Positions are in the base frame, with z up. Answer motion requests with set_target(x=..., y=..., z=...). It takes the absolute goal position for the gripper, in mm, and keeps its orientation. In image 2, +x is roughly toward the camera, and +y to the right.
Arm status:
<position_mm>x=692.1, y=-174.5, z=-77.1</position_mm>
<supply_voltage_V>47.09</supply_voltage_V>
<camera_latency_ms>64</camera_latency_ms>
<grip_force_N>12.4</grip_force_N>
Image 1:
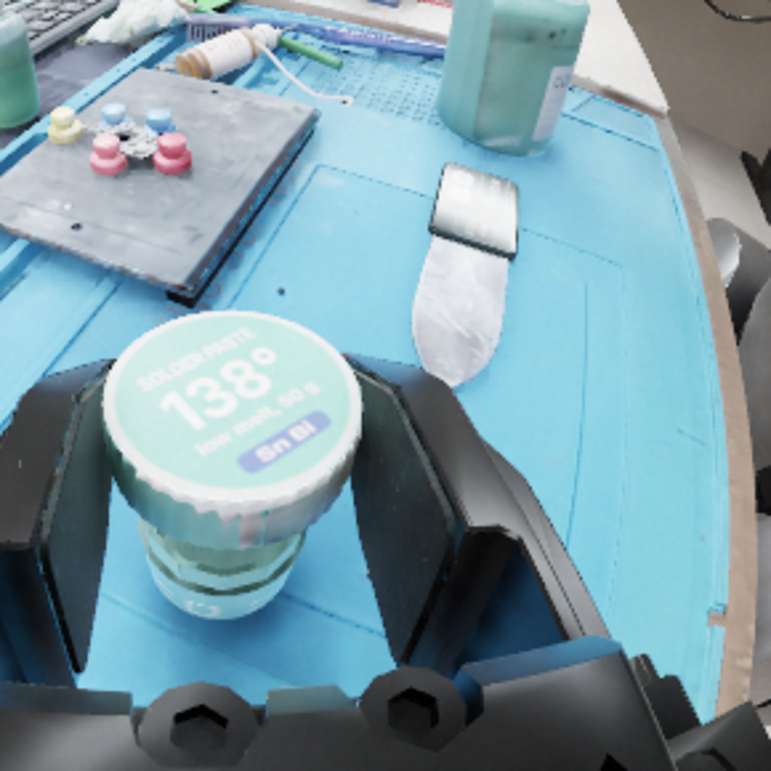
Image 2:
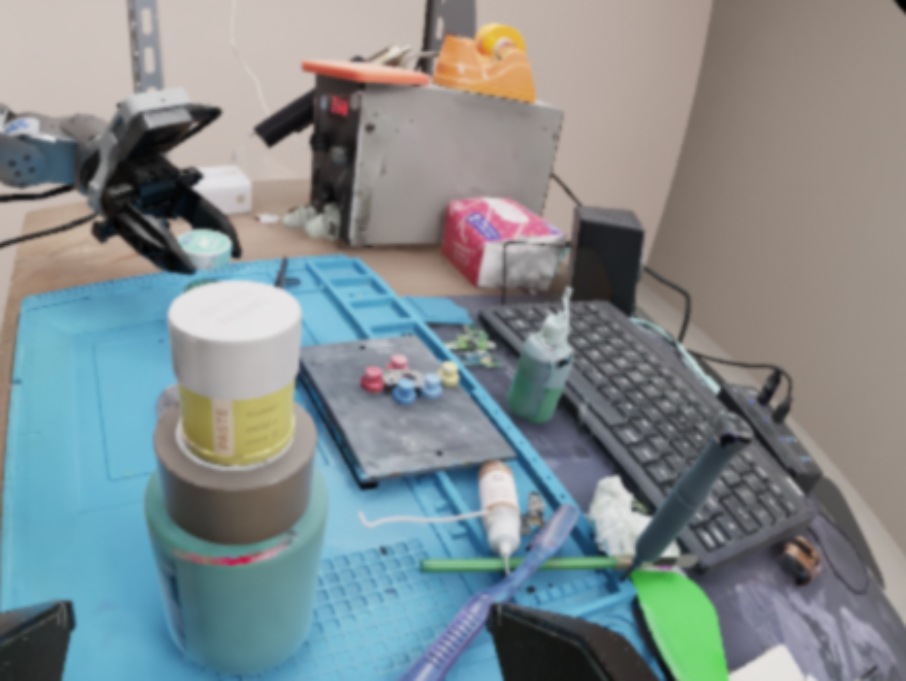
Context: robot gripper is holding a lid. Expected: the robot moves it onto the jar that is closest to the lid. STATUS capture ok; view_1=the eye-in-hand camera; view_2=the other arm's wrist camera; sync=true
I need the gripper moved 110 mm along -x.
set_target(x=582.1, y=-174.5, z=-77.1)
